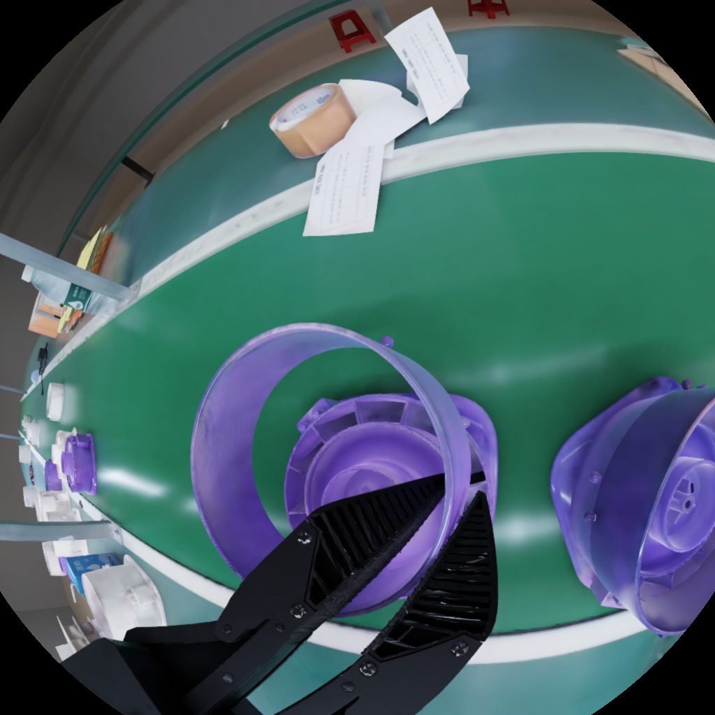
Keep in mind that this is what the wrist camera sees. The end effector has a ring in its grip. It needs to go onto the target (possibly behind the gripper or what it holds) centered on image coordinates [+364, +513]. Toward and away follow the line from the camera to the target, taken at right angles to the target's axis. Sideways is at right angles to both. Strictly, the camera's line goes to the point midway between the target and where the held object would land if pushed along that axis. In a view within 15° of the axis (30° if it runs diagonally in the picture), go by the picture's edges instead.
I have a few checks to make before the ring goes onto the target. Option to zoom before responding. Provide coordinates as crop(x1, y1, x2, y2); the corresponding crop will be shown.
crop(180, 270, 550, 640)
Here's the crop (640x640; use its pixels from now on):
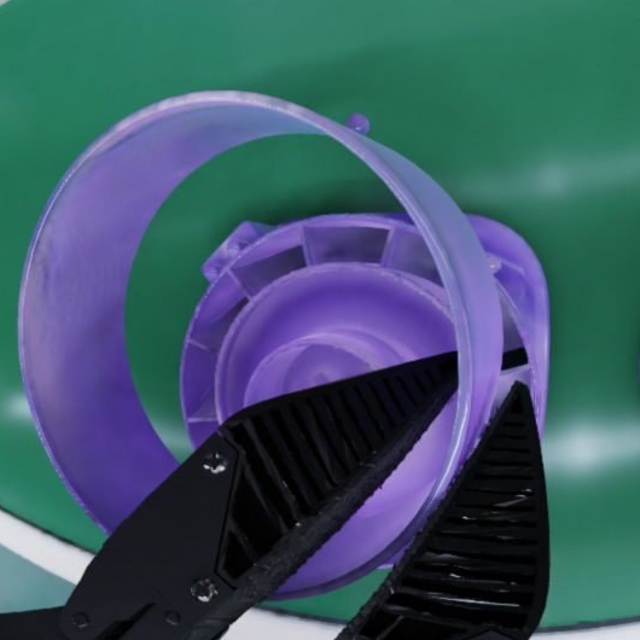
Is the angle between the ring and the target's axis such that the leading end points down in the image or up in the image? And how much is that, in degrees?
up, 1 degree
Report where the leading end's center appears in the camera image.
[280, 336]
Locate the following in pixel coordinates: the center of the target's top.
[318, 420]
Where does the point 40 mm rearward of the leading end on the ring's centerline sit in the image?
[204, 356]
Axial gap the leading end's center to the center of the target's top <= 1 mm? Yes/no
yes
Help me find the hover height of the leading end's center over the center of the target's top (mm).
1.0 mm
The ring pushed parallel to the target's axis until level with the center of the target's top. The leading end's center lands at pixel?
[281, 336]
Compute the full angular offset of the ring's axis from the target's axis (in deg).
1 degree
